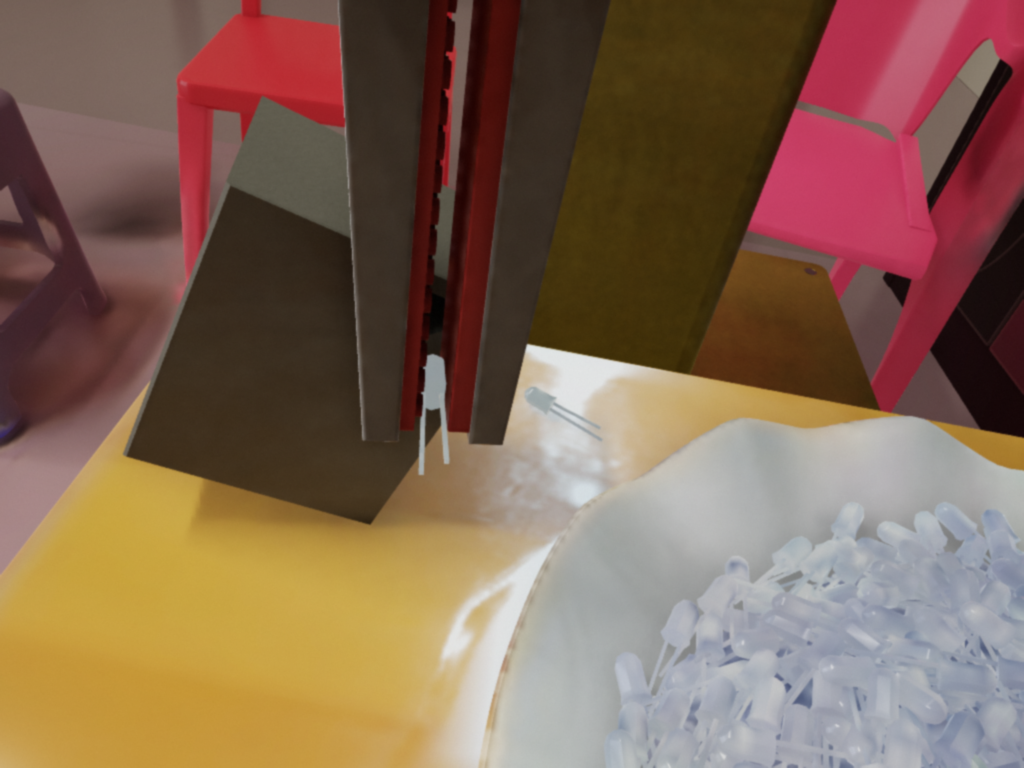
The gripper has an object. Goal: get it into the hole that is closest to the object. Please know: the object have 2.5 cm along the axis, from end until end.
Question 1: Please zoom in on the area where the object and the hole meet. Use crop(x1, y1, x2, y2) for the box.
crop(210, 120, 650, 560)
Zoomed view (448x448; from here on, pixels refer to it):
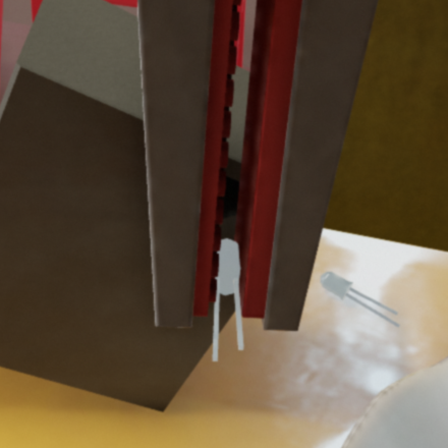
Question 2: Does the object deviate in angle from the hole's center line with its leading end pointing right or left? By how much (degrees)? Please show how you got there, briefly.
Leading end at [226, 245]
20 mm back along its center line: [227, 331]
If it were straight, that would be at [228, 342]
The difference has a component of 0.8 px left
At about 7.69 px/mm, that's 0.8 / 7.69 = 0.1 mm
Its back end leans asin(0.1 / 20) = 0° that way
So: 0 degrees
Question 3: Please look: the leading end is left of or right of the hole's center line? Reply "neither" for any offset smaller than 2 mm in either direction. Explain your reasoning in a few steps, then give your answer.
Leading end at [226, 245], hole at [223, 197]
Gap along the axis ≈ 21.1 mm
Pushed straight in, it lands at [225, 167]
Its miss has a component of 1.8 px right
Scale that way ≈ 5.78 px/mm
Offset = 1.8 / 5.78 = 0.3 mm
So: neither
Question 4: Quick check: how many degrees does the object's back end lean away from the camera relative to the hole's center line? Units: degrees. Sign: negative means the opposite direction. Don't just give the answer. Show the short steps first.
Leading end at [226, 245]
20 mm back along its center line: [227, 331]
If it were straight, that would be at [228, 342]
The difference has a component of 10.3 px toward the camera
At about 5.31 px/mm, that's 10.3 / 5.31 = 1.9 mm
Its back end leans asin(1.9 / 20) = 5° that way, so its leading end points away from the camera
So: -5
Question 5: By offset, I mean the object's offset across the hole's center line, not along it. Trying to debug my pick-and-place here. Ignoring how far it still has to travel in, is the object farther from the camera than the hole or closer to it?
Closer
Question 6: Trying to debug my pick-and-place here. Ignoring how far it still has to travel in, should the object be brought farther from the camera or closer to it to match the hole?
Farther
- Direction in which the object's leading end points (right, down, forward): [-0.09, -0.58, 0.81]
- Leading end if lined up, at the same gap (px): [224, 277]
